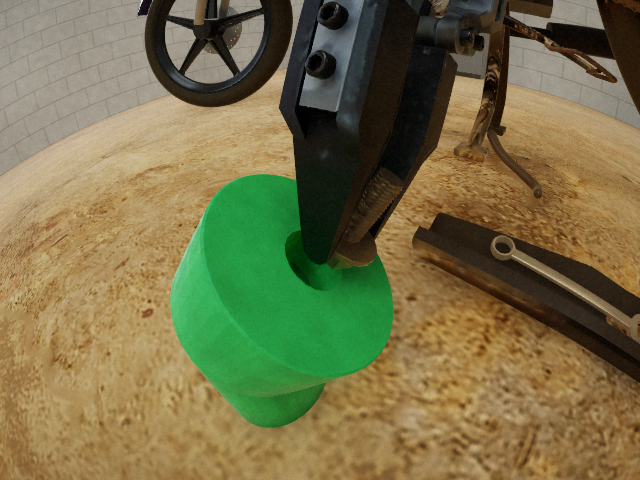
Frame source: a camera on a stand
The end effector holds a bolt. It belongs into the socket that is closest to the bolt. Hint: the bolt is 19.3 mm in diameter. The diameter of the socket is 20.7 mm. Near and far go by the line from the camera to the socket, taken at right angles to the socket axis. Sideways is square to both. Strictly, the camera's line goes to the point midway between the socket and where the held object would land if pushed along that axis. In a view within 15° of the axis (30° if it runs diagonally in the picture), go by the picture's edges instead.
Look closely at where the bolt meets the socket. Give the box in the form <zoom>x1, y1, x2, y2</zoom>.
<zoom>250, 140, 450, 340</zoom>
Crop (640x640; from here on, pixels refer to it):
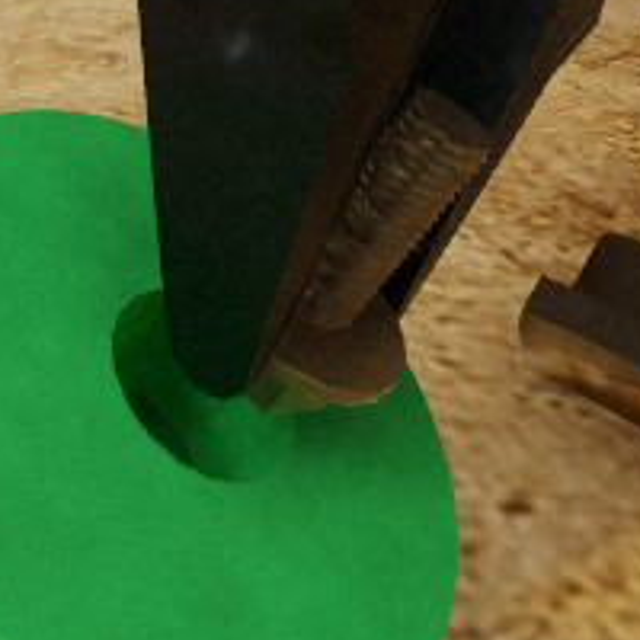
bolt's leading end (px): (263, 360)
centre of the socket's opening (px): (208, 382)
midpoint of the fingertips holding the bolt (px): (284, 364)
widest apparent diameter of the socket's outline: 226 px
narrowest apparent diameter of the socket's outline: 145 px
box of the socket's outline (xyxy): [112, 289, 295, 483]
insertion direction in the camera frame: [-0.59, 0.55, 0.59]
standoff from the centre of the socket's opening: 6.6 mm
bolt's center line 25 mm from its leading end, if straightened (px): (473, 181)
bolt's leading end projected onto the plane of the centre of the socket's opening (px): (219, 397)

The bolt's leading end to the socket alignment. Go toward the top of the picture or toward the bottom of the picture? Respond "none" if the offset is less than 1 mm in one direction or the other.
up

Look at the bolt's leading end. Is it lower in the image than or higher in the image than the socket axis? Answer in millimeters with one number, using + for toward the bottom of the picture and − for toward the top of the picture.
1.7

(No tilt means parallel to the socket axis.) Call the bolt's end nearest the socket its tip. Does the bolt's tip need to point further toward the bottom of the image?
No

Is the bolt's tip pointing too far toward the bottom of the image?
Yes
